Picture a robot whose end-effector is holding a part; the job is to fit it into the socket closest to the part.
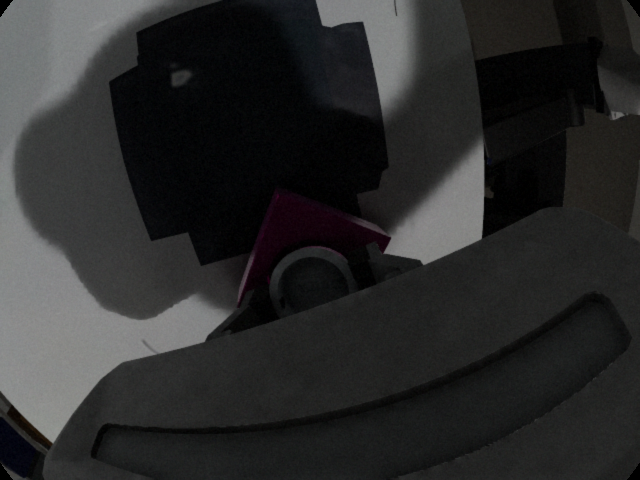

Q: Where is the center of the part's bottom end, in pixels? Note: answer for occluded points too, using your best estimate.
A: (319, 284)

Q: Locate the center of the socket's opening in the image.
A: (308, 277)

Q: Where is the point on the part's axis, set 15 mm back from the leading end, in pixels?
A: (314, 291)

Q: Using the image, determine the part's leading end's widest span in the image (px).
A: 74 px

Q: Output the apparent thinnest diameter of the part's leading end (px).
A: 70 px

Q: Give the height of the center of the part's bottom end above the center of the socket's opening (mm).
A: 7.6 mm

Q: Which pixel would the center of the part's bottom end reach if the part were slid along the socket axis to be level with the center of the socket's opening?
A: (316, 277)

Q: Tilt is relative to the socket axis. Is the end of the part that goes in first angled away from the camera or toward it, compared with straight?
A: away

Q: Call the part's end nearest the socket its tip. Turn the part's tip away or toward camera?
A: toward

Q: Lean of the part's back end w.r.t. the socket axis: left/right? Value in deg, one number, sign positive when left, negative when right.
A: 13

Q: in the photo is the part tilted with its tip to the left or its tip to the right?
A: right

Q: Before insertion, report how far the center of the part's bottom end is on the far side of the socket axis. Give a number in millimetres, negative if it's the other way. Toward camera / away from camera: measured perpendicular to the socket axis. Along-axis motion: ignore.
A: 1.2

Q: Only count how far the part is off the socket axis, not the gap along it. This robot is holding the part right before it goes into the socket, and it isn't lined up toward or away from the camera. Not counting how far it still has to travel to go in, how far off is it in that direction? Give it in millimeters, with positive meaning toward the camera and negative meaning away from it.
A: -1.2 mm
